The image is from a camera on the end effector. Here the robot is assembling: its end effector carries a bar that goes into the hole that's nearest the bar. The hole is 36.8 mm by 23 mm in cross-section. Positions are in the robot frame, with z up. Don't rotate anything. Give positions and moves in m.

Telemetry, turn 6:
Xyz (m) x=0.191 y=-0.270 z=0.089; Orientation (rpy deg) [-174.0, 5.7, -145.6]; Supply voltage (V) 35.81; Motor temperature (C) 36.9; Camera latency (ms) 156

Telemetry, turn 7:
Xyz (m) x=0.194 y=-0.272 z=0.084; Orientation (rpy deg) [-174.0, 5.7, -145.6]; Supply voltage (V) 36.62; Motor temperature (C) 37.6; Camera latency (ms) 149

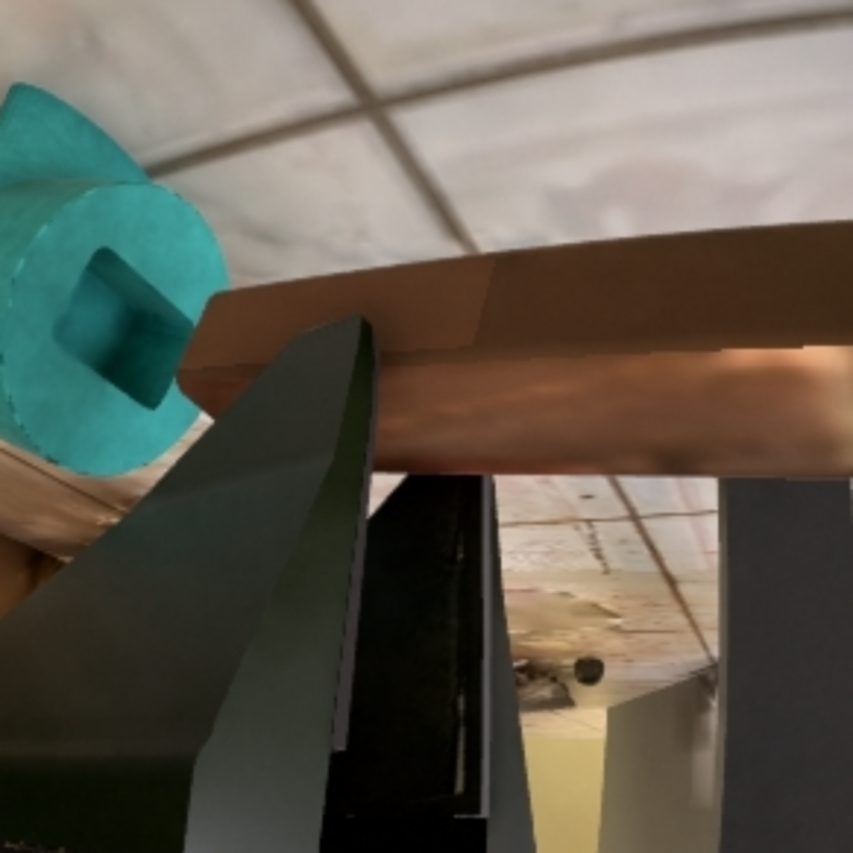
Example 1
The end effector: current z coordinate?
0.084 m

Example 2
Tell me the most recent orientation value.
[-174.0, 5.7, -145.6]

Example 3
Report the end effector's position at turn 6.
x=0.191 y=-0.270 z=0.089
